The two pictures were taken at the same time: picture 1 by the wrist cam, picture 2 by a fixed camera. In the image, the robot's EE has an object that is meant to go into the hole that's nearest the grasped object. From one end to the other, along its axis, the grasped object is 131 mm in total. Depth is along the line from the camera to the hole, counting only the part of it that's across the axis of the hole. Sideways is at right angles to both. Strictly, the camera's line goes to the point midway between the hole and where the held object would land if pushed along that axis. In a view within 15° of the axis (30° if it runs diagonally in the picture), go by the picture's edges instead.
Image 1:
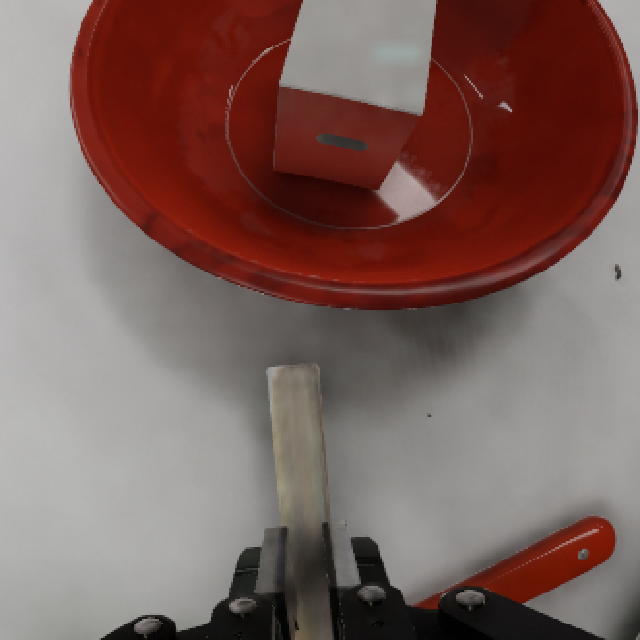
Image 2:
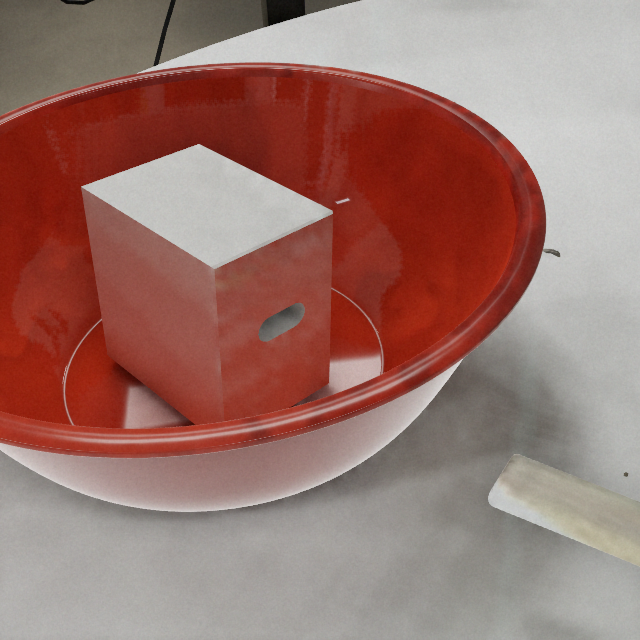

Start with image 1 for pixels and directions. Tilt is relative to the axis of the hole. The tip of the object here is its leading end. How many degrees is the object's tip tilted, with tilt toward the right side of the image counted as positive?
-14.5°
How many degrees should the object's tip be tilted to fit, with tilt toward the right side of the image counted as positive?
14.5°
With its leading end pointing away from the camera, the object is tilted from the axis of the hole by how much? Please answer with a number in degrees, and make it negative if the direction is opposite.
0.0
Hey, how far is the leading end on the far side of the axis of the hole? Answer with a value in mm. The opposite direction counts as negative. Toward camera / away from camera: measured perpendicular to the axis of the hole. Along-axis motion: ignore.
1.7
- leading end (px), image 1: (292, 364)
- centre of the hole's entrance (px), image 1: (342, 142)
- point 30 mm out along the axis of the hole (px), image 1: (324, 236)
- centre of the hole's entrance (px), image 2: (282, 322)
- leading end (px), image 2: (499, 477)
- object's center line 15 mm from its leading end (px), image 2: (574, 507)
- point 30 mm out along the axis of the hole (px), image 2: (374, 380)
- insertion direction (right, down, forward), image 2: [-0.70, -0.42, 0.58]
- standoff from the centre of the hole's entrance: 65.7 mm
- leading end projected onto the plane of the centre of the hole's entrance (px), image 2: (274, 332)
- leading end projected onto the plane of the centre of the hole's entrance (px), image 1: (333, 143)
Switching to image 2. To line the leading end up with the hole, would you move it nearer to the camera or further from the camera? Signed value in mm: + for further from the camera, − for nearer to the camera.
0.3
